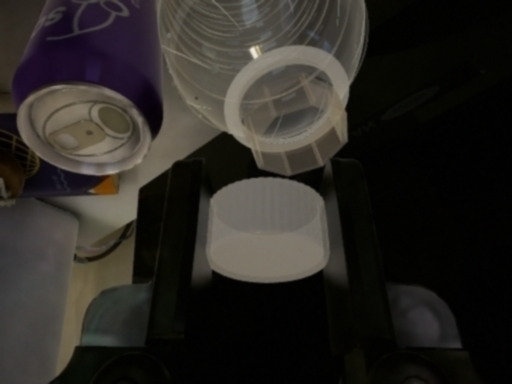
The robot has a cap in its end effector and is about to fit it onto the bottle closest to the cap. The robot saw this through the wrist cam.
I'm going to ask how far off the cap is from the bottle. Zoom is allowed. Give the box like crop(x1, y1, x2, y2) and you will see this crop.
crop(150, 10, 430, 290)
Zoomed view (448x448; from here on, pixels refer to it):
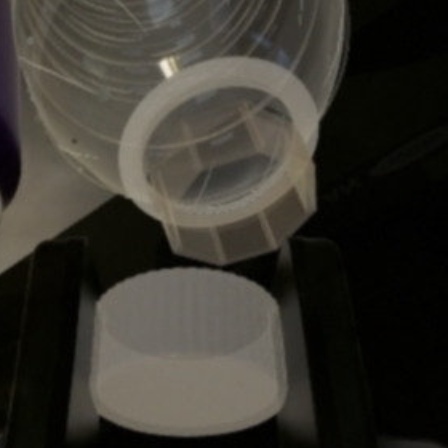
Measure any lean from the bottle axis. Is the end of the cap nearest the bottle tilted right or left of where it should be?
right
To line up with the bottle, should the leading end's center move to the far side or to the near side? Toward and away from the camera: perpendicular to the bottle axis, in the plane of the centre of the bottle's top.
Near side
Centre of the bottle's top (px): (240, 212)
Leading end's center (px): (186, 322)
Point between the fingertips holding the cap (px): (185, 273)
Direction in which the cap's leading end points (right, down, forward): [0.01, -0.82, 0.57]
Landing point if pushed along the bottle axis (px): (176, 283)
